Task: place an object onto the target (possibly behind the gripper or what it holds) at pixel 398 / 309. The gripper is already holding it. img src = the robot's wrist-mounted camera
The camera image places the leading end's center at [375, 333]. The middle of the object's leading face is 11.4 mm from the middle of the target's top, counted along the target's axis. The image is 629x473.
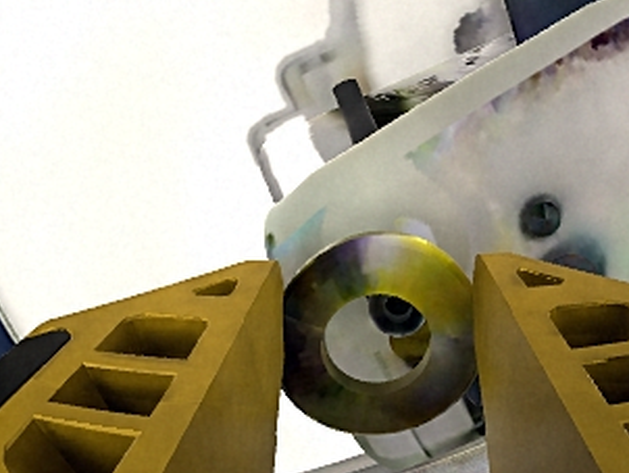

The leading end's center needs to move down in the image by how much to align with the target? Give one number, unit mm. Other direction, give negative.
-1.6
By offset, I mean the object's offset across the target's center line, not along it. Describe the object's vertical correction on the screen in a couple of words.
Move it up
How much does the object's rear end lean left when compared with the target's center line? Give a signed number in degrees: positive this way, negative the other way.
-1
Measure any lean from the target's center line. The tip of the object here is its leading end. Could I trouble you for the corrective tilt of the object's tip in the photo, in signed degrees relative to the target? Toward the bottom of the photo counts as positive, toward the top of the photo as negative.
+5°
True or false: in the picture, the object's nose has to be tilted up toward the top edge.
False
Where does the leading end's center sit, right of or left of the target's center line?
left
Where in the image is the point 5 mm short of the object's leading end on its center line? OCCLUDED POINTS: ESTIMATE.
[374, 344]
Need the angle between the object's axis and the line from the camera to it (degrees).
21°
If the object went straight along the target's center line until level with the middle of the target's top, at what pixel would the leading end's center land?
[376, 317]
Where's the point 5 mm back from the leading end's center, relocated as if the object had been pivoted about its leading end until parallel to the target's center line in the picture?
[374, 342]
